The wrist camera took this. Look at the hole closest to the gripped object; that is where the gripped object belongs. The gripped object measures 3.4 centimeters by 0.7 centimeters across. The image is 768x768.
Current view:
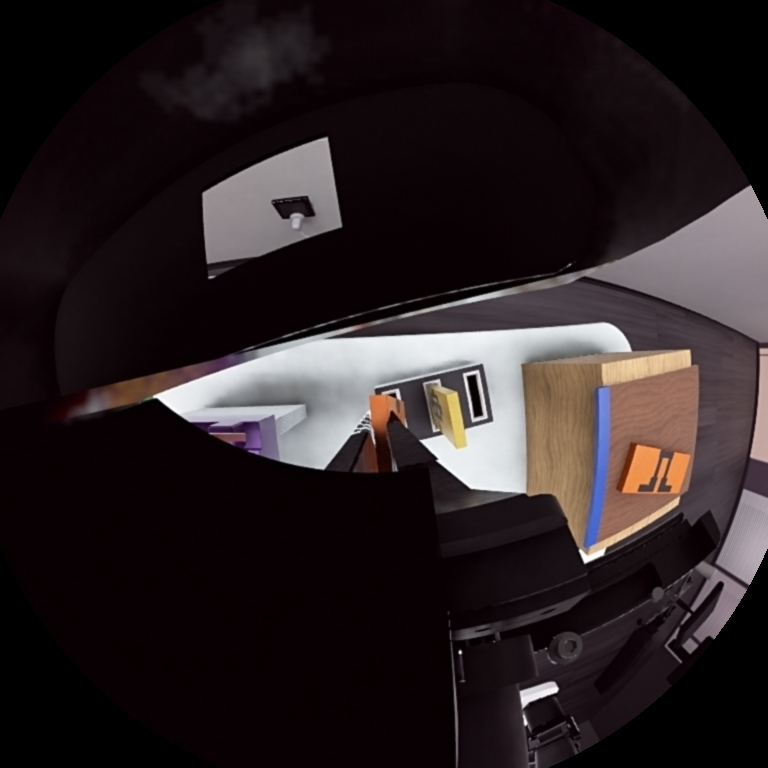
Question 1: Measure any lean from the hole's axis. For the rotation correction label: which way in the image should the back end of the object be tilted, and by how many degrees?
Right, 8.3°

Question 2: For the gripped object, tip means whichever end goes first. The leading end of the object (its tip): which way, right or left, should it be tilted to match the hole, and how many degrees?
Left, 8.3°

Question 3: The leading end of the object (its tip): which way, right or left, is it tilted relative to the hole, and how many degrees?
Right, 8.3°

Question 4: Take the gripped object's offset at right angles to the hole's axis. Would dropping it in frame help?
No

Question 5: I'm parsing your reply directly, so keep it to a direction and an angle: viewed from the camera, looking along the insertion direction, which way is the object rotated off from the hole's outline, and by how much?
clockwise 7.4°

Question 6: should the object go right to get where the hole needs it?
no

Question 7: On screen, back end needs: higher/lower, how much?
Lower, 8.6°

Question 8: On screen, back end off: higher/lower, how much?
Higher, 8.6°

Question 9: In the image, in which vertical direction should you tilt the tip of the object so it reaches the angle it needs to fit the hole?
Up
